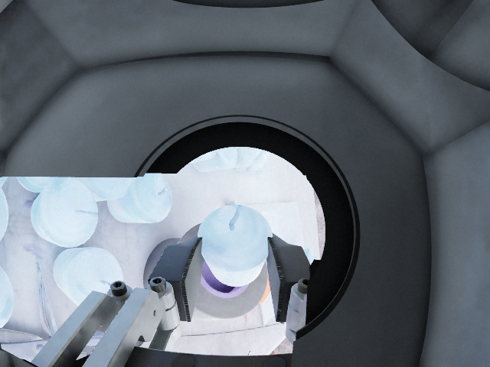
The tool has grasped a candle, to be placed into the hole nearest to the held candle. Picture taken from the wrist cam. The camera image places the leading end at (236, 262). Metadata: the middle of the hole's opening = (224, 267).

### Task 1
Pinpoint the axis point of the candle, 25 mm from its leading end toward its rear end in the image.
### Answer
(235, 247)
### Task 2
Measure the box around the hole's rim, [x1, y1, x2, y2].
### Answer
[200, 243, 247, 292]
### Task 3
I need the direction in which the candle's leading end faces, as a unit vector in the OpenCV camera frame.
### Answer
[-0.02, 0.62, 0.78]
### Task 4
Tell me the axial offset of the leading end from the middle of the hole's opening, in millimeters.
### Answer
14
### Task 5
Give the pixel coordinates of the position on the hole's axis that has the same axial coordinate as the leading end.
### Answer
(233, 262)
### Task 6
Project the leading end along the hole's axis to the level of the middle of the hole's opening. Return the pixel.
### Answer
(227, 267)
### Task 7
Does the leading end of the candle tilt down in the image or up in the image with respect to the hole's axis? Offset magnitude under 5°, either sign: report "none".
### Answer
Down
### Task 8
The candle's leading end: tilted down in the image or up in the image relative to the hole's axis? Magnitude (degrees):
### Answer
17.8° down
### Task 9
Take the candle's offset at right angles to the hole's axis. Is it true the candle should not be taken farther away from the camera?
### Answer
Yes
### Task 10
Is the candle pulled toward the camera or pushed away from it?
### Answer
pushed
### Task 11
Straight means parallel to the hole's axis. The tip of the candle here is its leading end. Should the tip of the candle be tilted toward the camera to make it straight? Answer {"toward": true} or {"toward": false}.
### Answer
{"toward": true}
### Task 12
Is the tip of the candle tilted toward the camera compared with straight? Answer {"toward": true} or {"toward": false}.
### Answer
{"toward": false}
